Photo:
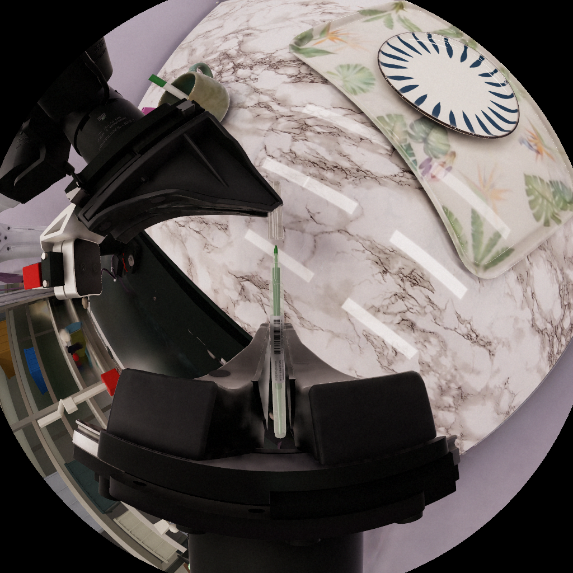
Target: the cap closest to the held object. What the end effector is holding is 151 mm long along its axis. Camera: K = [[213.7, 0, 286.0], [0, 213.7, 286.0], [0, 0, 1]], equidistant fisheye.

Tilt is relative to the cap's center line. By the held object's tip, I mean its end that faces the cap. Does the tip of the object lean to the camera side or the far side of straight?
It leans to the far side, by 3°.
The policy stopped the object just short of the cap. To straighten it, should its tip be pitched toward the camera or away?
Its tip should be pitched toward the camera.
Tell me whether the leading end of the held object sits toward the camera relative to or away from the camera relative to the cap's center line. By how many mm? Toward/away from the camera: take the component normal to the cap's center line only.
Unclear from this view: somewhere between 6.0 mm toward and 12.0 mm away. A closer look or another angle would help.
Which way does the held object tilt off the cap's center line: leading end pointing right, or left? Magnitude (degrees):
right, 1°
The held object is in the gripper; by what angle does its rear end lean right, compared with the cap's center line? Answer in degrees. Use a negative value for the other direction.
-1
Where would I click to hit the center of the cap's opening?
(275, 238)
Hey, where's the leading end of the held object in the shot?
(275, 244)
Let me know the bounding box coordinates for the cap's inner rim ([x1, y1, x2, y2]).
[269, 237, 282, 239]
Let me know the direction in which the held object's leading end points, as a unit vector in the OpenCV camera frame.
[-0.02, -1.00, 0.00]
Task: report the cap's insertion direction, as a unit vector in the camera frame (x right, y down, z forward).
[-0.04, -1.00, -0.06]
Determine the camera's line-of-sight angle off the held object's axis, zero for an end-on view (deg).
79°
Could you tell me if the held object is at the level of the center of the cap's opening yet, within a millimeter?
no
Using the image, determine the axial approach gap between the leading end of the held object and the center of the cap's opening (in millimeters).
3.6 mm
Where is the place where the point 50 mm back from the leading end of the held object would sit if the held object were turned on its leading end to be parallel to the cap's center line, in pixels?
(278, 316)
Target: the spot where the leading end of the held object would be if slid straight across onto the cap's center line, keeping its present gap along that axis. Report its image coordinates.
(275, 243)
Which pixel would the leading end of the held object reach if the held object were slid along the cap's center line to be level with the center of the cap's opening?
(275, 239)
